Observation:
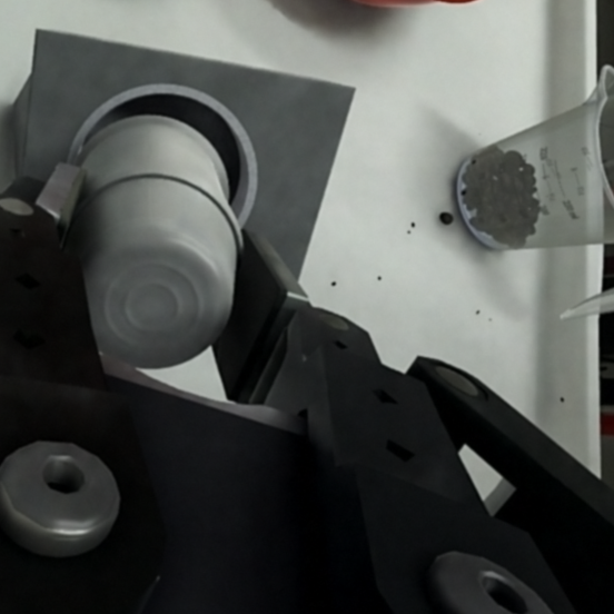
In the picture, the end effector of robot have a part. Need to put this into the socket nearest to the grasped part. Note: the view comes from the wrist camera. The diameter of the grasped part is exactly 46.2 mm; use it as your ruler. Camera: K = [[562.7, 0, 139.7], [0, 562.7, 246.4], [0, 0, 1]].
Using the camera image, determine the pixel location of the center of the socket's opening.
[161, 183]

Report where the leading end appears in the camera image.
[147, 195]

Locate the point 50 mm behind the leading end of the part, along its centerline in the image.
[150, 260]

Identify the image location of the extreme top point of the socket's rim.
[162, 93]

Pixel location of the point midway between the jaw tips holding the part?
[150, 234]

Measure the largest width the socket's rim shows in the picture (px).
175 px

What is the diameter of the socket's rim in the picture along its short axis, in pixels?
170 px

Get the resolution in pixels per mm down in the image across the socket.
3.4

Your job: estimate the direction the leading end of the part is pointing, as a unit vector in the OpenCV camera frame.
[0.00, -0.36, 0.93]

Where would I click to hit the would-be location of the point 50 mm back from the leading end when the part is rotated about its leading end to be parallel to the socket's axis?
[151, 259]

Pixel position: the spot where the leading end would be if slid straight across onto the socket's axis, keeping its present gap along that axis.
[161, 184]

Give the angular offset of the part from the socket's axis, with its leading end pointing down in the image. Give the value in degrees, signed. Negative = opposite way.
0

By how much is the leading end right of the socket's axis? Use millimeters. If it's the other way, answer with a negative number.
-3.9

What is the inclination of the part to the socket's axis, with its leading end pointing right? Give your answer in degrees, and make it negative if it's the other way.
0

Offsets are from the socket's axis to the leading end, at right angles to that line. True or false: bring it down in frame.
False

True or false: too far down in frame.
True
